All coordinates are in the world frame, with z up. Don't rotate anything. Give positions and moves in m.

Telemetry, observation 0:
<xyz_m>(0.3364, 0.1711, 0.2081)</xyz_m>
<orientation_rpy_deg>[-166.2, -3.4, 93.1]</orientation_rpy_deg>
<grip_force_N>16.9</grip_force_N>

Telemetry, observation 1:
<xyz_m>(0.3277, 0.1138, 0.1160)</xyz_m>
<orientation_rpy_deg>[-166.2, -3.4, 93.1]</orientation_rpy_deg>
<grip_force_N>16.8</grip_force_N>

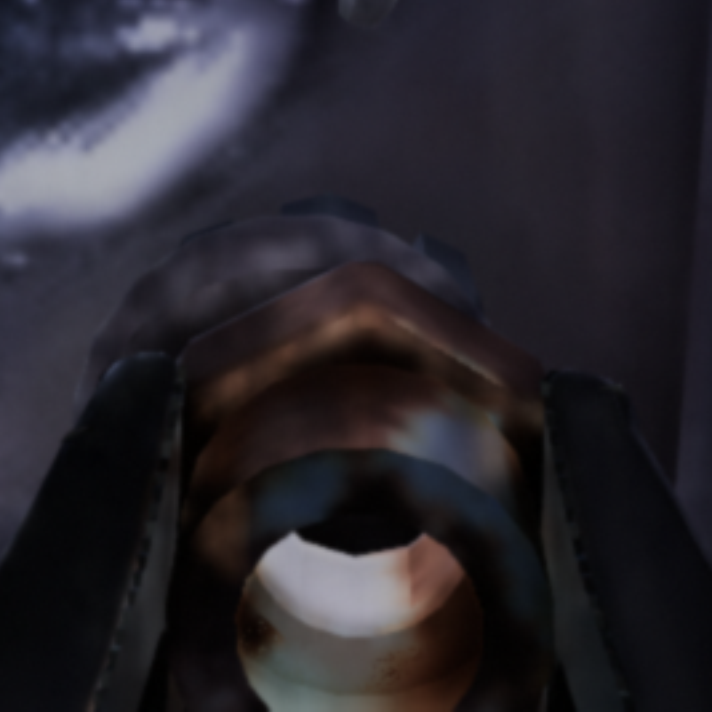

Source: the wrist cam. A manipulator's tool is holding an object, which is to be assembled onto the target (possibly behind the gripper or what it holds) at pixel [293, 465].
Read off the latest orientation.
[-166.2, -3.4, 93.1]

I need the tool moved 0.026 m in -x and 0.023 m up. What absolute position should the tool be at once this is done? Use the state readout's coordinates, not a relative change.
(0.3017, 0.1138, 0.1390)

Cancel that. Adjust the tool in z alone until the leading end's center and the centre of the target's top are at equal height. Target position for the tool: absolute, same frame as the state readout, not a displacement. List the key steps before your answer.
Now at (0.3277, 0.1138, 0.1160)
Move by (0.0000, 0.0000, -0.0029)
x: 0.3277 + 0.0000 = 0.3277
y: 0.1138 + 0.0000 = 0.1138
z: 0.1160 - 0.0029 = 0.1131
So: (0.3277, 0.1138, 0.1131)
